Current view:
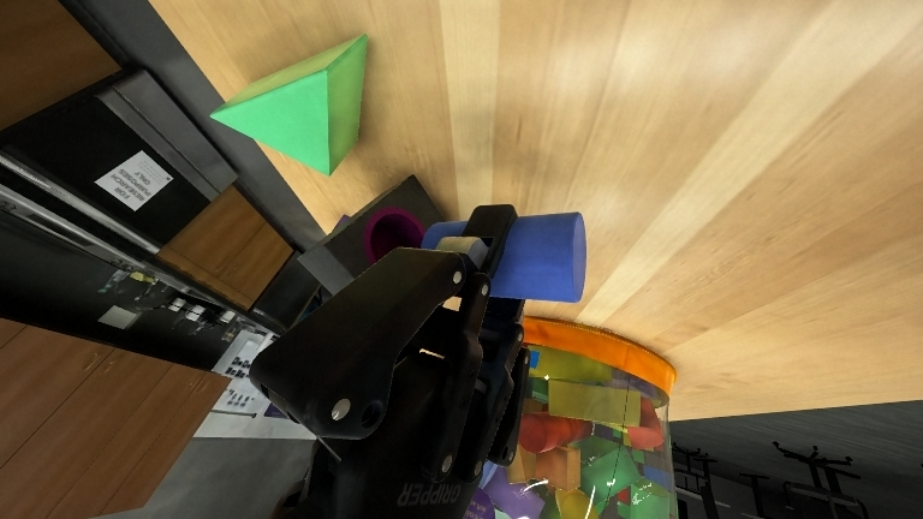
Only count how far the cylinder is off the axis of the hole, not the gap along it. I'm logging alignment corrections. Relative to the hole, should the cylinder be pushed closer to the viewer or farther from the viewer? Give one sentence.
It should be pushed farther from the viewer.

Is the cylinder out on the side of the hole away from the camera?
No

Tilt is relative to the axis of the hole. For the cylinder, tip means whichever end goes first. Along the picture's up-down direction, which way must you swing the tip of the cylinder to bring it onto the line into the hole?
Downward

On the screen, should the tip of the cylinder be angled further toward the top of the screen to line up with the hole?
No

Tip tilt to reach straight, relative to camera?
10.4° away from the camera.

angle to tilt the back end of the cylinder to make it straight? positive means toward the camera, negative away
+10.4°

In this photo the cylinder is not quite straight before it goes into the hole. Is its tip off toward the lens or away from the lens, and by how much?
Toward the lens, 10.4°

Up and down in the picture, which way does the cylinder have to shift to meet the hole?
Up

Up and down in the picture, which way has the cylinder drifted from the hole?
Down
